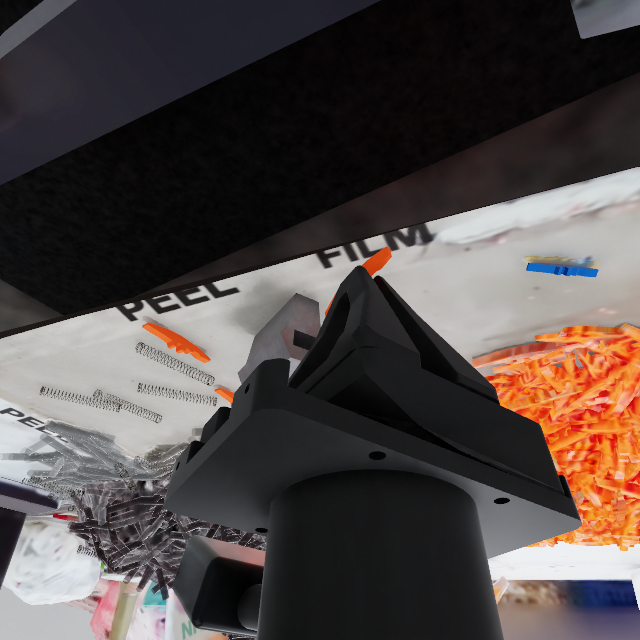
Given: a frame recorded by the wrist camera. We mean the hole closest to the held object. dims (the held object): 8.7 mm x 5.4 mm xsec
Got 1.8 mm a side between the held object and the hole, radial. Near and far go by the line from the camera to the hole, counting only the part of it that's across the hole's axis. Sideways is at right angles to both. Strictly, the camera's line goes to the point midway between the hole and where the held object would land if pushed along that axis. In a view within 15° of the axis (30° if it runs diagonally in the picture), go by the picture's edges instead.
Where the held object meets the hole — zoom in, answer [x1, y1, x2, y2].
[260, 290, 360, 390]
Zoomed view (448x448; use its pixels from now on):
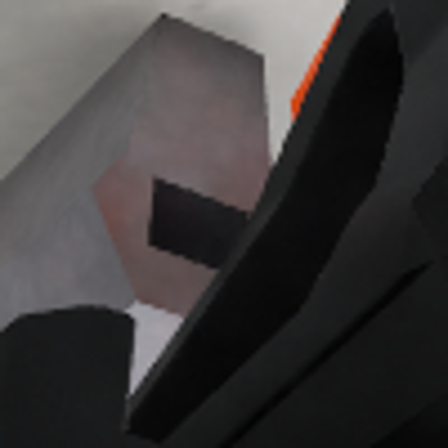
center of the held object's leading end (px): [297, 122]
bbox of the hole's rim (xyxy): [147, 176, 248, 280]
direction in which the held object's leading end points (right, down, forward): [-0.54, 0.55, 0.64]
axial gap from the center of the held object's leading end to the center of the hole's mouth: 18 mm
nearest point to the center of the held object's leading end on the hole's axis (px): [286, 153]
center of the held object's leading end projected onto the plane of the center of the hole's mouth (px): [211, 198]
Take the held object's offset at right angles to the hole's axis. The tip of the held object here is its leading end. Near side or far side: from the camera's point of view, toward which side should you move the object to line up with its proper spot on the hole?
Near side
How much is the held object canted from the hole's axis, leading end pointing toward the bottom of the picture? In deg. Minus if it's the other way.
3
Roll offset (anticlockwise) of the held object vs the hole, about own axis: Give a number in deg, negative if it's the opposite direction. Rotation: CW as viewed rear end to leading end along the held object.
5
